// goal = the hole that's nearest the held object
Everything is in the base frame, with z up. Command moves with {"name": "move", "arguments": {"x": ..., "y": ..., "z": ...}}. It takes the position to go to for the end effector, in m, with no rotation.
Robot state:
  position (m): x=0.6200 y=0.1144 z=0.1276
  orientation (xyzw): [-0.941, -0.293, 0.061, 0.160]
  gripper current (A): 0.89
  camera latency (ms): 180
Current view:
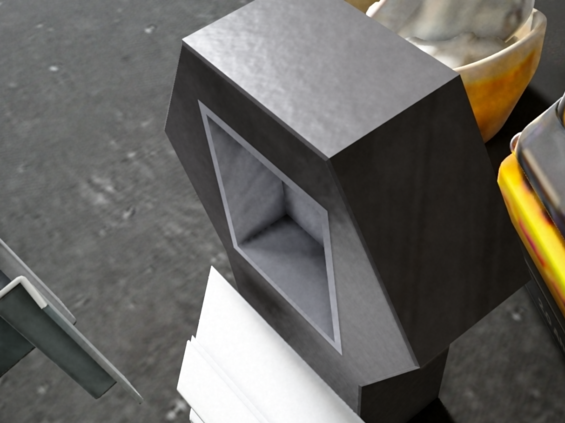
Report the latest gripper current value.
0.89 A
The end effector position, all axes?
x=0.6200 y=0.1144 z=0.1276
